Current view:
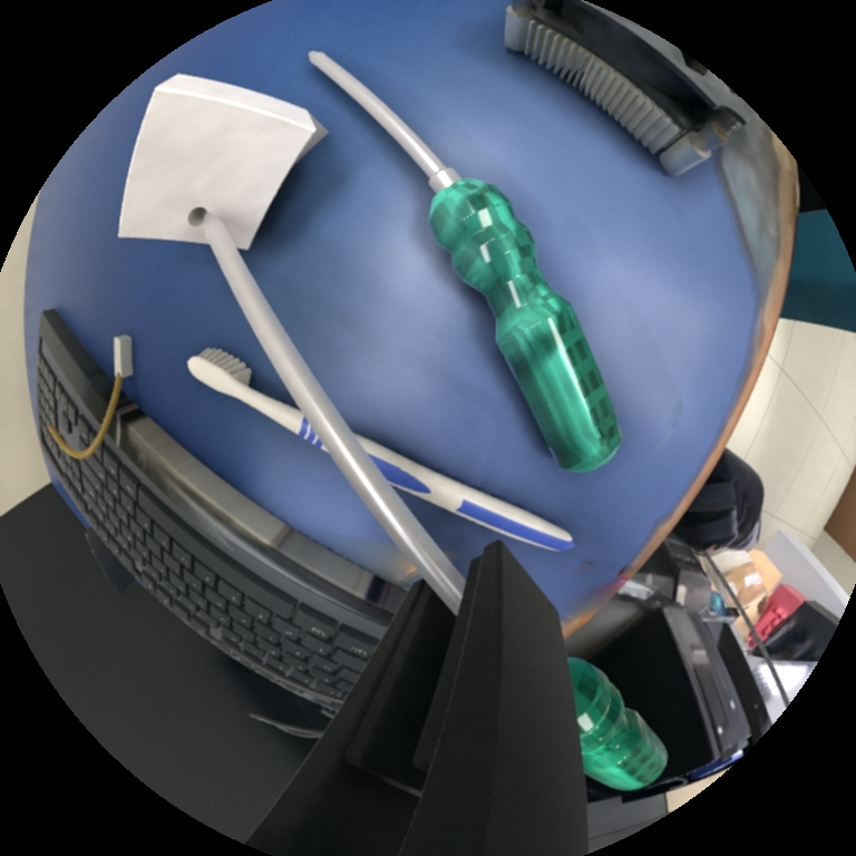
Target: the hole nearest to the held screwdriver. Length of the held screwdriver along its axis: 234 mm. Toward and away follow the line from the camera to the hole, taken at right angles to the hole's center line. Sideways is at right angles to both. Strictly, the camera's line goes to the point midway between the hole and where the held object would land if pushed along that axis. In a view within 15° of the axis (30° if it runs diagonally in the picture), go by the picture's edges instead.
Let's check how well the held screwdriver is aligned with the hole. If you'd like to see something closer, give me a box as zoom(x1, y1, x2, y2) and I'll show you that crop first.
zoom(140, 160, 260, 280)
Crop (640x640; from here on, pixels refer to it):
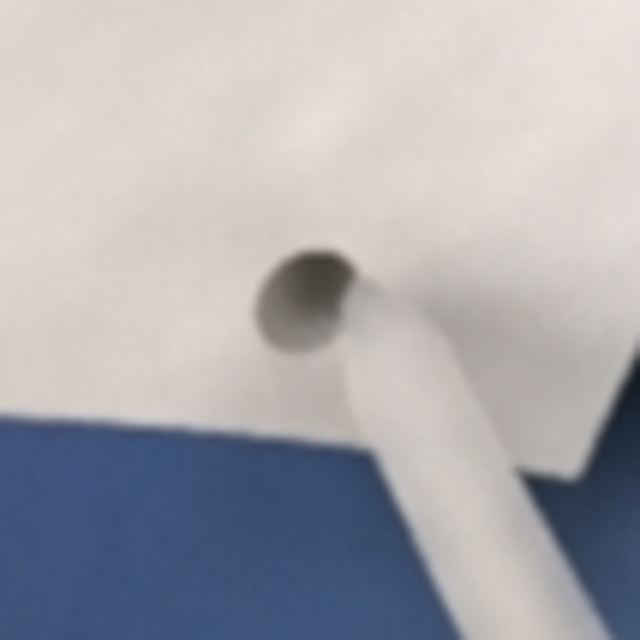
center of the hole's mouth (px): (308, 302)
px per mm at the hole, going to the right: 16.0
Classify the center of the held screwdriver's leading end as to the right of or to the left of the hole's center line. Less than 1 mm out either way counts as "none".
right
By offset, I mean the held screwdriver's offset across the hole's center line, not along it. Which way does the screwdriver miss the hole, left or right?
right
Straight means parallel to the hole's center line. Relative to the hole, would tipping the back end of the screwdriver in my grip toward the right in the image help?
No
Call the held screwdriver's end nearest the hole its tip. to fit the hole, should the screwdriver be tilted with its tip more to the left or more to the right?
right
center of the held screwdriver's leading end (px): (358, 292)
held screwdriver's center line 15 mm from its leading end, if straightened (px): (336, 437)
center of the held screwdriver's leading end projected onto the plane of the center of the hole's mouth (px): (360, 279)
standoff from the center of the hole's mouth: 1.5 mm
